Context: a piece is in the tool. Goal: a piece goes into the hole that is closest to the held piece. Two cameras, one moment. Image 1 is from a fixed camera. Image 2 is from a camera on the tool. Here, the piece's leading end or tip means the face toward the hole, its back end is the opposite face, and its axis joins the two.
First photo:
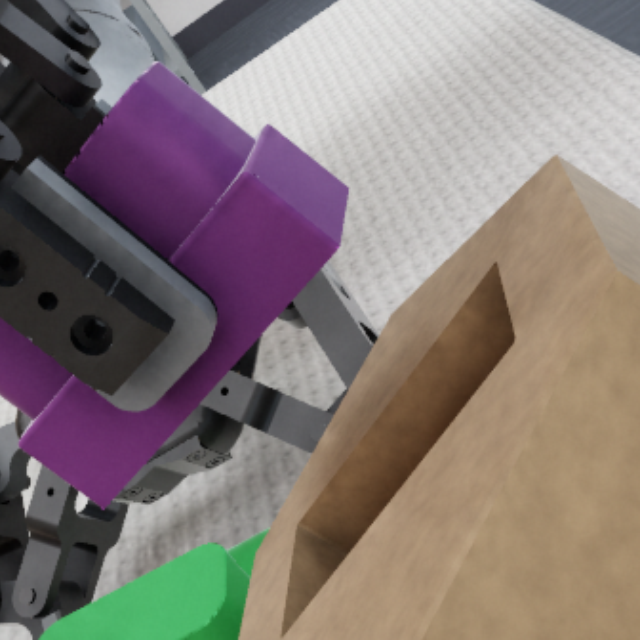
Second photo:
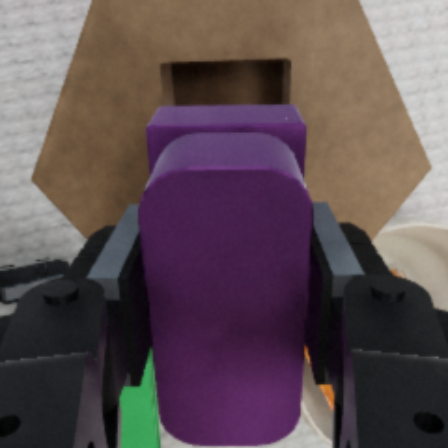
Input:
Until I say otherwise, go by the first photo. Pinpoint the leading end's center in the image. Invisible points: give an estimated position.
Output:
(228, 346)
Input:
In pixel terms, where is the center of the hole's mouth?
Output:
(391, 445)
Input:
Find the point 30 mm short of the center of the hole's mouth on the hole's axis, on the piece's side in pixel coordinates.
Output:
(245, 356)
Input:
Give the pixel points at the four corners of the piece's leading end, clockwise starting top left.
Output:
(349, 186), (340, 247), (102, 511), (141, 422)
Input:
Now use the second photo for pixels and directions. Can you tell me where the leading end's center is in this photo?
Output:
(229, 233)
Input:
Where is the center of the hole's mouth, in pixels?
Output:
(229, 174)
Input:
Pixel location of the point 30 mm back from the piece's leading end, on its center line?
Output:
(228, 299)
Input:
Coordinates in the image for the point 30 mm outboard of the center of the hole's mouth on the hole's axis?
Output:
(228, 226)
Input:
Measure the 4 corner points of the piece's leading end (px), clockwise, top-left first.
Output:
(157, 106), (297, 104), (286, 334), (175, 335)
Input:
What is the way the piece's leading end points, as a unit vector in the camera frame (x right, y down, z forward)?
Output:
[0.00, -0.45, 0.89]
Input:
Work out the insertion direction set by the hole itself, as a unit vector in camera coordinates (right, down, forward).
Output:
[0.00, -0.55, 0.83]
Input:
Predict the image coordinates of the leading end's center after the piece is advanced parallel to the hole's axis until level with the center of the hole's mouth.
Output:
(230, 174)
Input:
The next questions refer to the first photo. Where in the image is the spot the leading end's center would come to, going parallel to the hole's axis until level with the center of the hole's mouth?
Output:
(391, 445)
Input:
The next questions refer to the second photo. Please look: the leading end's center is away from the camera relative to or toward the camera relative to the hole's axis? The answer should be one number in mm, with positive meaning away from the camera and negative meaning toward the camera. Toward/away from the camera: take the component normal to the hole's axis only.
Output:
0
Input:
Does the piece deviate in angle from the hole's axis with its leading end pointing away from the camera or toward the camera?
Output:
away
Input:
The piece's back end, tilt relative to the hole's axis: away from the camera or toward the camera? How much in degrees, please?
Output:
toward, 7°
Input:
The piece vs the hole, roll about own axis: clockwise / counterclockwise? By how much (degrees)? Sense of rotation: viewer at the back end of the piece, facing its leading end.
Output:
clockwise, 1°
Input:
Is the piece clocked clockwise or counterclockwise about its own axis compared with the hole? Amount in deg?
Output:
clockwise, 1°
